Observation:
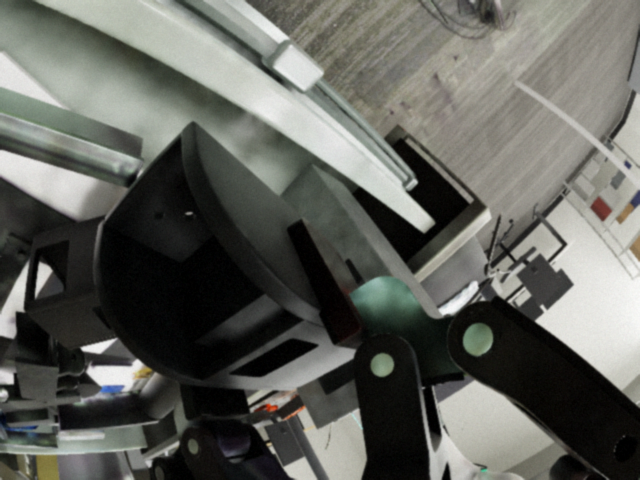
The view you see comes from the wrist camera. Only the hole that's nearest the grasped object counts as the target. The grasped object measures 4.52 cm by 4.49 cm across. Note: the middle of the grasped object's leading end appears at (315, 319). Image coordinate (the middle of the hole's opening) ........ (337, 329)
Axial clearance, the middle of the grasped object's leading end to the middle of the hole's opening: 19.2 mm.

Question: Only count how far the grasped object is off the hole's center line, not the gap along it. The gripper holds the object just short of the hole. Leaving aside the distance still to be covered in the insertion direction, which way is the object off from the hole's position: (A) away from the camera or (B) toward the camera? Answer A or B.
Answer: B

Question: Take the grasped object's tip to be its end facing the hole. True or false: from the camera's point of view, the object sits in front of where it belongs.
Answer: True

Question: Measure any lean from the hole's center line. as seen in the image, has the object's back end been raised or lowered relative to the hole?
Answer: it's been raised.

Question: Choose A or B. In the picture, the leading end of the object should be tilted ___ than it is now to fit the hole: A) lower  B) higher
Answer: B

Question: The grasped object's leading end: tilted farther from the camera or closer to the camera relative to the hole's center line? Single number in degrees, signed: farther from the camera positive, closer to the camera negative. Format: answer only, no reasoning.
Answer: 8

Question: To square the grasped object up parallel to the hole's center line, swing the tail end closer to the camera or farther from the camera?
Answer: farther

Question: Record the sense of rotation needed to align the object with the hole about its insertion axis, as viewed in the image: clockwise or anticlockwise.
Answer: anticlockwise

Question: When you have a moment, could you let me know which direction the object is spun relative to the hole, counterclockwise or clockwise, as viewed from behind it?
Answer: Clockwise

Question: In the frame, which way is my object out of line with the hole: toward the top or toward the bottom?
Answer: top

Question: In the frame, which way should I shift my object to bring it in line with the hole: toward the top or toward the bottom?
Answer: bottom

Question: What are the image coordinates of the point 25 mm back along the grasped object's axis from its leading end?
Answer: (280, 305)

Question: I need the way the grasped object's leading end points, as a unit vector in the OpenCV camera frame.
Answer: [0.47, 0.41, 0.78]

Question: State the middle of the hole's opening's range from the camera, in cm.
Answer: 14.2 cm

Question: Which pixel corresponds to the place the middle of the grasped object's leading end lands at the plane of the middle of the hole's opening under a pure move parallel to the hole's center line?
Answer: (340, 319)

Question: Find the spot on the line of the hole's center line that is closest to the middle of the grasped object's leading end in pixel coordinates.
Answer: (312, 330)
